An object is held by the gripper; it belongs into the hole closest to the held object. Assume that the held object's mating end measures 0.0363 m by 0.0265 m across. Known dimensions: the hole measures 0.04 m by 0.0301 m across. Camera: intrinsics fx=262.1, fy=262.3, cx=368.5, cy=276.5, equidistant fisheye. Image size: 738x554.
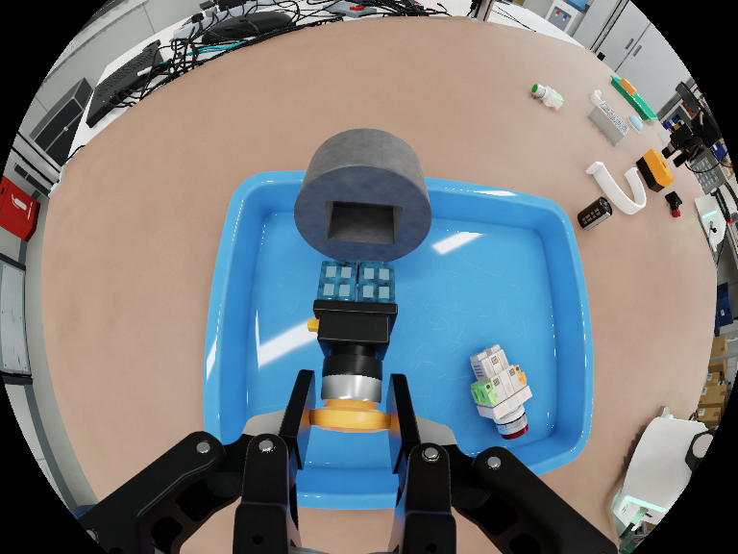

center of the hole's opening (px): (362, 224)
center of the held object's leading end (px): (358, 268)
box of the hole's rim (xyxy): [324, 200, 403, 244]
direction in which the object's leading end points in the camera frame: [0.03, -0.84, 0.55]
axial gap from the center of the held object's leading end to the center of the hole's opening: 22.6 mm
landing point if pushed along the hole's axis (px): (360, 236)
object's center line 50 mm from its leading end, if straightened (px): (352, 363)
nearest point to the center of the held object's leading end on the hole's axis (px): (360, 256)
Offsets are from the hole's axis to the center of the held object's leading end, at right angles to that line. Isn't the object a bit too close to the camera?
No
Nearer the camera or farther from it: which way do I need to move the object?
Nearer the camera.
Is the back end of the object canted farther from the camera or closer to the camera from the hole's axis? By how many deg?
farther, 0.7°
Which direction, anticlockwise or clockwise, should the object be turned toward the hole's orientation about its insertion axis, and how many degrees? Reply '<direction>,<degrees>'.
clockwise,2.2
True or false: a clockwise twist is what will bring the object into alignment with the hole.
True
